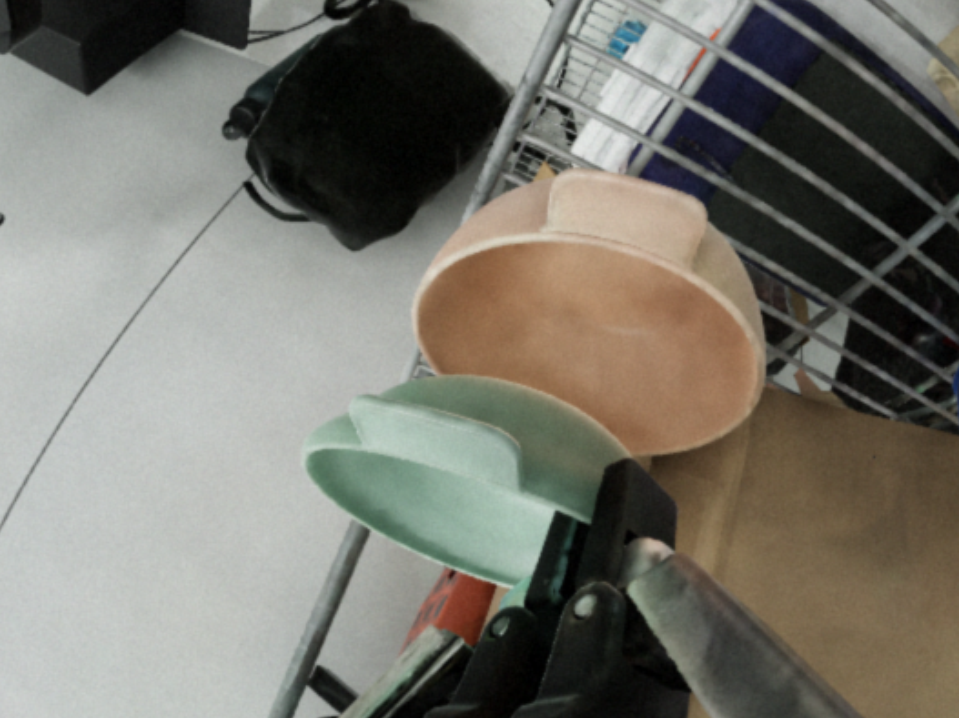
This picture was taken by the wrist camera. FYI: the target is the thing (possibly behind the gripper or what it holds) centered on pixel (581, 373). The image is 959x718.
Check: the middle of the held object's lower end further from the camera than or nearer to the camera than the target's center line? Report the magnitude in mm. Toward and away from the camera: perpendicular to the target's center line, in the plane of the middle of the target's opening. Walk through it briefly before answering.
Leading end at (513, 440), target at (581, 373)
Gap along the axis ≈ 22.0 mm
Pushed straight in, it lands at (531, 387)
Its miss has a component of 27.5 px further from the camera
Scale that way ≈ 1.51 px/mm
Offset = 27.5 / 1.51 = 18.2 mm
=> Further, 18.2 mm
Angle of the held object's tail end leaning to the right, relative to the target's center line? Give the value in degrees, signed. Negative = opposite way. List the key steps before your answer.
Leading end at (513, 440)
30 mm back along its center line: (484, 520)
If it were straight, that would be at (486, 521)
The difference has a component of 1.8 px to the left
At about 3.19 px/mm, that's 1.8 / 3.19 = 0.6 mm
Its tail end leans asin(0.6 / 30) = 1° that way, so its leading end points to the right
=> -1
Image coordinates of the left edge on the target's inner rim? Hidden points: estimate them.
(417, 324)
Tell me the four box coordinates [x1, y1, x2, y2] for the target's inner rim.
[417, 244, 757, 454]
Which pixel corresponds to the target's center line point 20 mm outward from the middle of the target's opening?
(567, 425)
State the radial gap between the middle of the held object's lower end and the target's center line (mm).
23.8 mm
